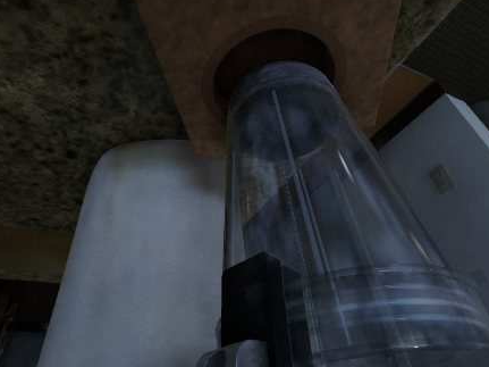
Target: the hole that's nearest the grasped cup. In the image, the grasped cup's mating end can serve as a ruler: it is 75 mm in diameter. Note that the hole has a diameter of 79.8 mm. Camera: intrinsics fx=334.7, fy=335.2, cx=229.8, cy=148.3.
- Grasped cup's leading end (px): (279, 105)
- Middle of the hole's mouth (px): (273, 85)
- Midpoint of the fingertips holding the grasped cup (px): (261, 270)
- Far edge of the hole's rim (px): (285, 125)
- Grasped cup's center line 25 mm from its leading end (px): (286, 129)
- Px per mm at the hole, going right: 1.6
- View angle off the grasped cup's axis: 40 degrees
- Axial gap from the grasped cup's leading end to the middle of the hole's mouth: 1.7 mm
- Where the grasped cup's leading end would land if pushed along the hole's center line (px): (279, 103)
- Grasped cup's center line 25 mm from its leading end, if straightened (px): (286, 131)
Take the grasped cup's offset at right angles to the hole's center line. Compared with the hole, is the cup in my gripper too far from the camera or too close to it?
It's too far from the camera.
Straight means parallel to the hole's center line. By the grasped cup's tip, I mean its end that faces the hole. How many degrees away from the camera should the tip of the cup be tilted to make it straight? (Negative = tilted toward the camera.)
-3°
